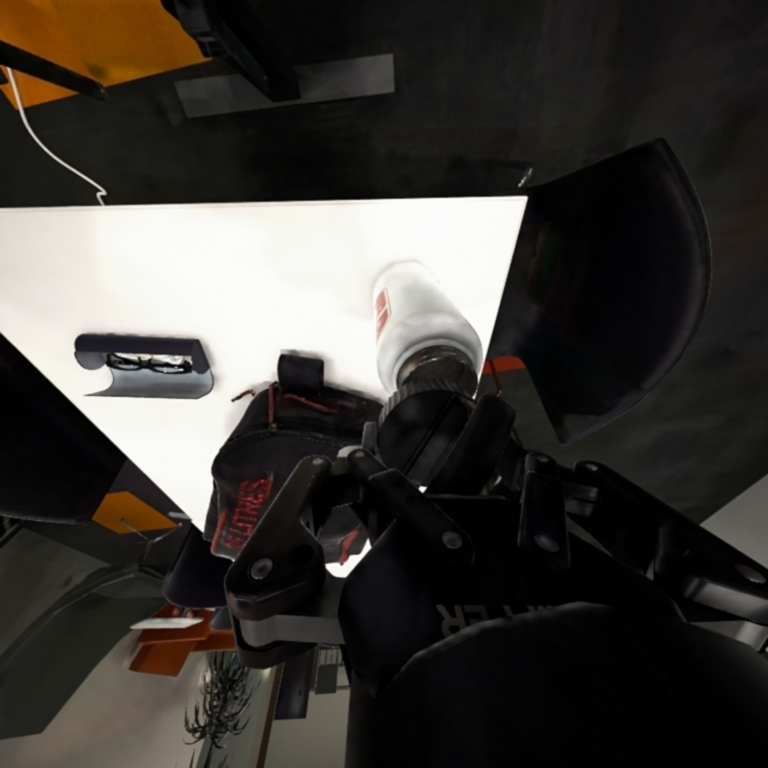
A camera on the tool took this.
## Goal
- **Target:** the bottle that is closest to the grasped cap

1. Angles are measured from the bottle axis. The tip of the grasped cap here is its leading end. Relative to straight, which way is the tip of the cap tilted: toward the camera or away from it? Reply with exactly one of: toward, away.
away
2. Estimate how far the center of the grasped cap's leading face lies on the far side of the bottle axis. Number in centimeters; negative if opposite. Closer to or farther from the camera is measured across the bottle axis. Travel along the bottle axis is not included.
0.71
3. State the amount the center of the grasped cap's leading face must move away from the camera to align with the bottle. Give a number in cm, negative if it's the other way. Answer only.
-0.71
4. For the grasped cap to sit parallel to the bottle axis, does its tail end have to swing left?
Yes
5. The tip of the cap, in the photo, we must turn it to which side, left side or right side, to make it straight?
right
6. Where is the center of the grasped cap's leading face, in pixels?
(428, 424)
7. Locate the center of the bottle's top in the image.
(438, 390)
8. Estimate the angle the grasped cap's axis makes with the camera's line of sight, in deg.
31 degrees
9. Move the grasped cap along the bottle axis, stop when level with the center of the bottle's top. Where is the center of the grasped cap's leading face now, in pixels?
(422, 402)
